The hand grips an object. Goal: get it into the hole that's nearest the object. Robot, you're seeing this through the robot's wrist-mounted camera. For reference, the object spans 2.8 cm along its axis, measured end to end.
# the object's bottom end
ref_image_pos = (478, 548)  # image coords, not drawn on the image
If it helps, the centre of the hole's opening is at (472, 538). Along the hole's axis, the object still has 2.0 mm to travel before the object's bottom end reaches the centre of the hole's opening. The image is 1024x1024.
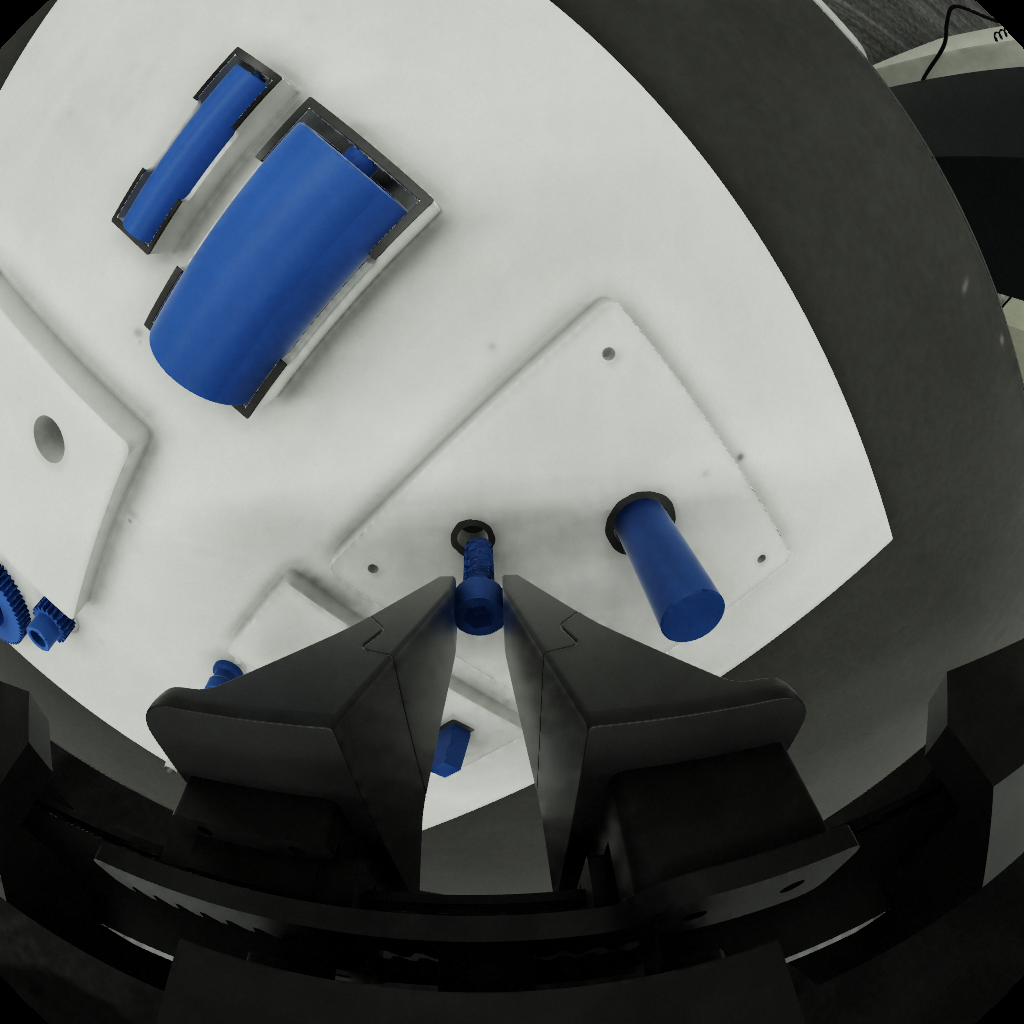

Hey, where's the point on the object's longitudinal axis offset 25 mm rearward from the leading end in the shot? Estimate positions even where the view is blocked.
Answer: (479, 608)
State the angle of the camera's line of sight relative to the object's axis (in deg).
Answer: 36°
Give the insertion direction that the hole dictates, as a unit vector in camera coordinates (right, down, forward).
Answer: [-0.07, -0.50, 0.86]
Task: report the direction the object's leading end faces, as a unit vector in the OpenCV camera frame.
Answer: [-0.06, -0.52, 0.85]
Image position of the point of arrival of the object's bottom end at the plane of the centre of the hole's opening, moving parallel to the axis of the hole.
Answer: (478, 544)
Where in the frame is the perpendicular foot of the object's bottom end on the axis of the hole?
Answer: (472, 542)
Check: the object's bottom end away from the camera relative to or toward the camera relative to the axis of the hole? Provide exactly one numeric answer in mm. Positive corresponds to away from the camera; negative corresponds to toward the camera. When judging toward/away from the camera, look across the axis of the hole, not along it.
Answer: 2.0
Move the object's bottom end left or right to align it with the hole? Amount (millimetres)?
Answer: Left, 1.6 mm
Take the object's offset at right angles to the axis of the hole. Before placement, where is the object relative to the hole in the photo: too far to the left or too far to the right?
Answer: It's too far to the right.
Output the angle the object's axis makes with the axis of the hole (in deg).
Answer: 1°
